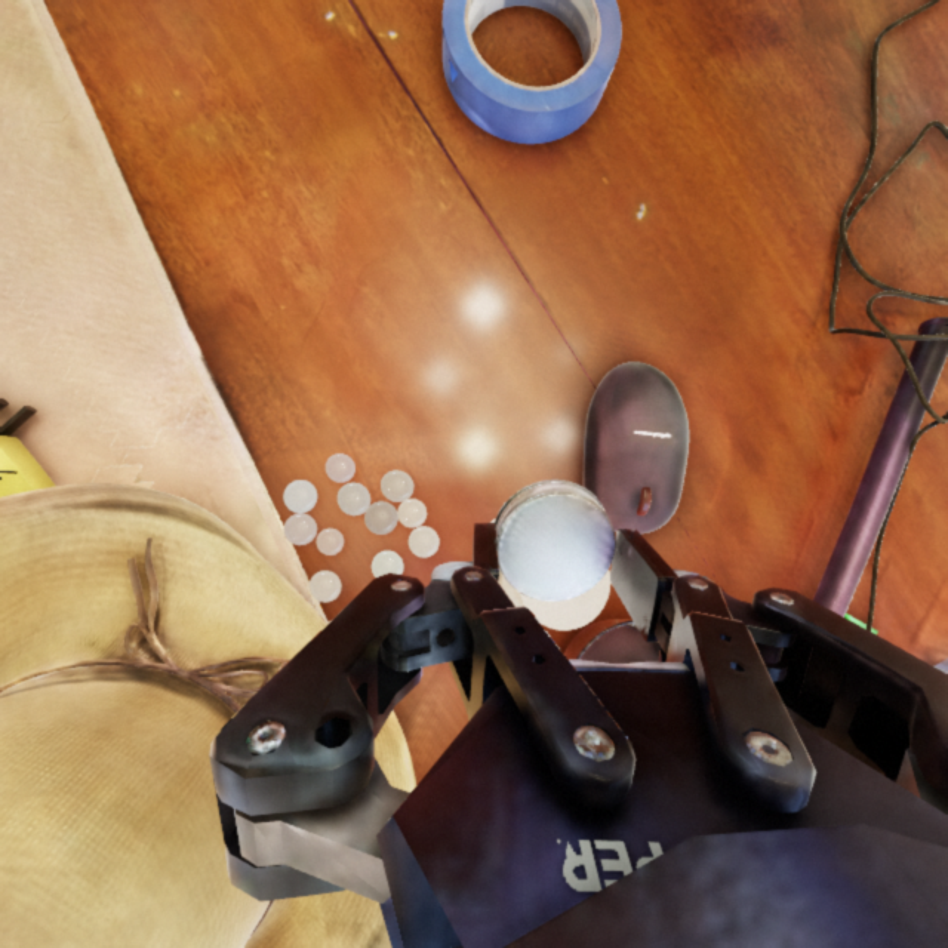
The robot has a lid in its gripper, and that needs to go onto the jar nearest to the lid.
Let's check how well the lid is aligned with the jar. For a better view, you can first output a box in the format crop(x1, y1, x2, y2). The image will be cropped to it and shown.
crop(410, 350, 750, 690)
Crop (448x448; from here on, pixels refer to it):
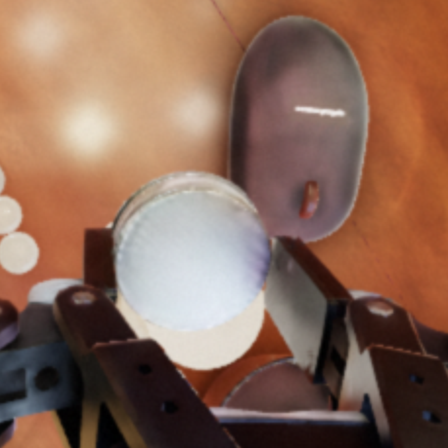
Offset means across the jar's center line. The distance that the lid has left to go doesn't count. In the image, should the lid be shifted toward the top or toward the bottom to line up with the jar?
Toward the bottom
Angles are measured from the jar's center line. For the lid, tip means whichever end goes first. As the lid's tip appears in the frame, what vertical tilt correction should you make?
Tip tilted down
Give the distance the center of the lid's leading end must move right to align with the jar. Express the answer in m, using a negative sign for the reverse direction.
0.0093
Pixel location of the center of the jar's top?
(204,306)
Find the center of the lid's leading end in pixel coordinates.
(185,244)
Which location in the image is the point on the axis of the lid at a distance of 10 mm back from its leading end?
(191,260)
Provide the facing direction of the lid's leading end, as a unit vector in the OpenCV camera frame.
[-0.02, -0.31, 0.95]
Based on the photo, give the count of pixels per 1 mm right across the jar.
3.2
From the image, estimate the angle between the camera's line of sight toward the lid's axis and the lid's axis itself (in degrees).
27°
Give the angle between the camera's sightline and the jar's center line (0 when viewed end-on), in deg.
19°
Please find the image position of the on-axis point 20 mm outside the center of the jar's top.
(224,322)
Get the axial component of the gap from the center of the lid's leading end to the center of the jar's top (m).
0.0136 m
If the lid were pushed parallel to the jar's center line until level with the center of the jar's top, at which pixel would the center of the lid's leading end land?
(174,239)
